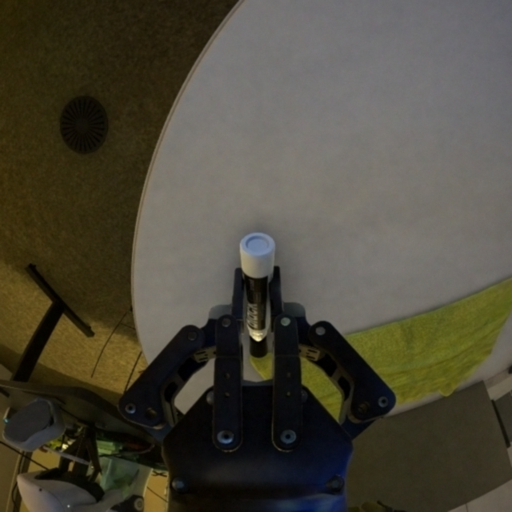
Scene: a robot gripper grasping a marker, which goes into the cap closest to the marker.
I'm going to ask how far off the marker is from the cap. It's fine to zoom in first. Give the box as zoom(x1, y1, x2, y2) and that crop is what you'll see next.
zoom(200, 280, 300, 380)
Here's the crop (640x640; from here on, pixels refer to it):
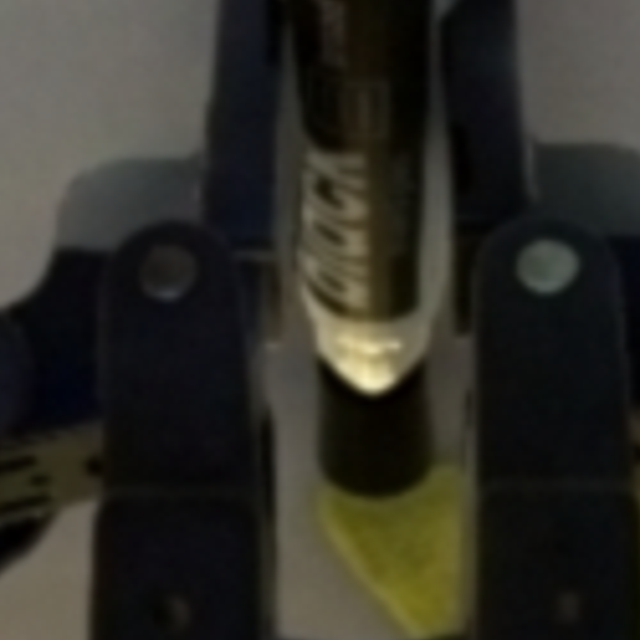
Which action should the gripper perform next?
Tilt the marker's back end 9 degrees farther from the camera, pivoting on its leading end. Move the marker 0.4 cm farther from the camera. Then guide it straight in.
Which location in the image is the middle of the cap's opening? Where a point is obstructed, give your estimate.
[371, 362]
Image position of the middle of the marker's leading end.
[372, 363]
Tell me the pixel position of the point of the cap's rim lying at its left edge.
[318, 364]
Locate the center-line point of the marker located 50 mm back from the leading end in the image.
[371, 164]
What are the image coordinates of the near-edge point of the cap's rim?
[373, 406]
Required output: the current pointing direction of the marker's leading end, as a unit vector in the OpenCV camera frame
[0.01, 0.69, 0.73]
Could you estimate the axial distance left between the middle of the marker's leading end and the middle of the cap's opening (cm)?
0.6 cm
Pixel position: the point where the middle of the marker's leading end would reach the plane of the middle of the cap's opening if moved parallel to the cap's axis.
[373, 386]
